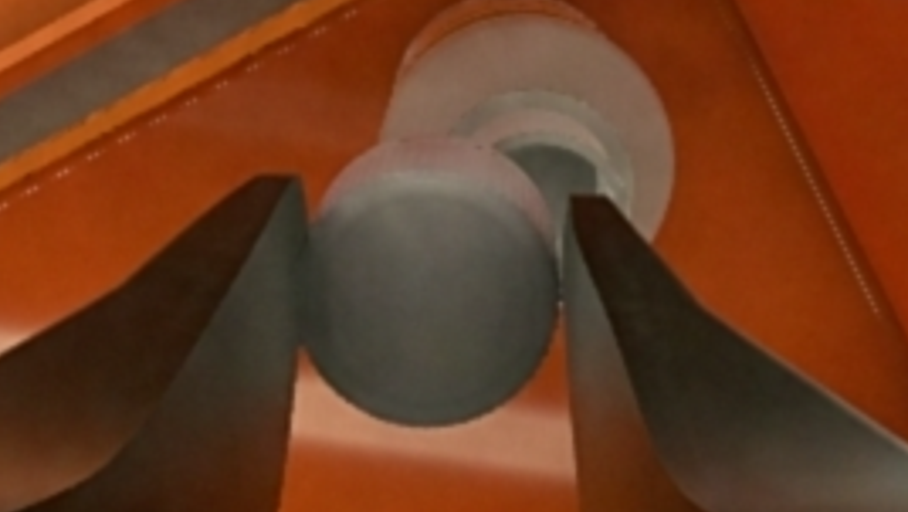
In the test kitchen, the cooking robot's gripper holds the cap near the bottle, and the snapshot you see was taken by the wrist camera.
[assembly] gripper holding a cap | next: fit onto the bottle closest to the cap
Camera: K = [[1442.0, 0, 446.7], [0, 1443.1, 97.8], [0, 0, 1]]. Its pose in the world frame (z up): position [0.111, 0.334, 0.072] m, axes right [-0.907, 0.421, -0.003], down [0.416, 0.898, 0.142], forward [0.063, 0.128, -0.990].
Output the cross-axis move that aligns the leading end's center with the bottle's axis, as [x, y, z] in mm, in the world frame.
[-12.0, 5.9, 0.0]
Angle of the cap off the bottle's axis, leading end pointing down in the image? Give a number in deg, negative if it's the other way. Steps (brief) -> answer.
Leading end at [433, 254]
20 mm back along its center line: [425, 302]
If it were straight, that would be at [430, 304]
The difference has a component of 1.4 px up in the image
At about 9.67 px/mm, that's 1.4 / 9.67 = 0.1 mm
Its back end leans asin(0.1 / 20) = 0° that way
Answer: 0
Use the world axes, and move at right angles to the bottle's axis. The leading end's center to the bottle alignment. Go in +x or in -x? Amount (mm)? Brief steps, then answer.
Move right ≈ 13.4 mm, along [-0.91, 0.42, 0.00]
Move down in the image ≈ 0.3 mm, along [0.42, 0.91, 0.00]
x: 13.4 × -0.91 + 0.3 × 0.42 = -12.1 mm
Answer: -x, 12.1 mm
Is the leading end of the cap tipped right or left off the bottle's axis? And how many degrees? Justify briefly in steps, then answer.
Leading end at [433, 254]
20 mm back along its center line: [425, 302]
If it were straight, that would be at [430, 304]
The difference has a component of 5.1 px left
At about 9.96 px/mm, that's 5.1 / 9.96 = 0.5 mm
Its back end leans asin(0.5 / 20) = 1° that way, so its leading end points right
Answer: right, 1 degree
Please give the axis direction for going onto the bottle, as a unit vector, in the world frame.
[0.00, 0.00, -1.00]
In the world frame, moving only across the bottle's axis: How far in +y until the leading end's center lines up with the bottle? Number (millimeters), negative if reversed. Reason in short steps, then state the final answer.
Move right ≈ 13.4 mm, along [-0.91, 0.42, 0.00]
Move down in the image ≈ 0.3 mm, along [0.42, 0.91, 0.00]
y: 13.4 × 0.42 + 0.3 × 0.91 = 5.9 mm
Answer: 5.9
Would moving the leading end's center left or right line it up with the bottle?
right
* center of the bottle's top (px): [540, 220]
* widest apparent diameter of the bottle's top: 181 px
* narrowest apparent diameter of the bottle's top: 174 px
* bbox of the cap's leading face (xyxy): [310, 132, 556, 373]
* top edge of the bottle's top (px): [541, 130]
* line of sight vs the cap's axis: 14 degrees
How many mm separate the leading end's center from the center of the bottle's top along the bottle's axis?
Unclear when looking along the axis: about 9 to 29 mm. A look from the side would help.
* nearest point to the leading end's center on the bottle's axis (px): [550, 256]
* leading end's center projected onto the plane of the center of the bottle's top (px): [434, 217]
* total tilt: 2 degrees
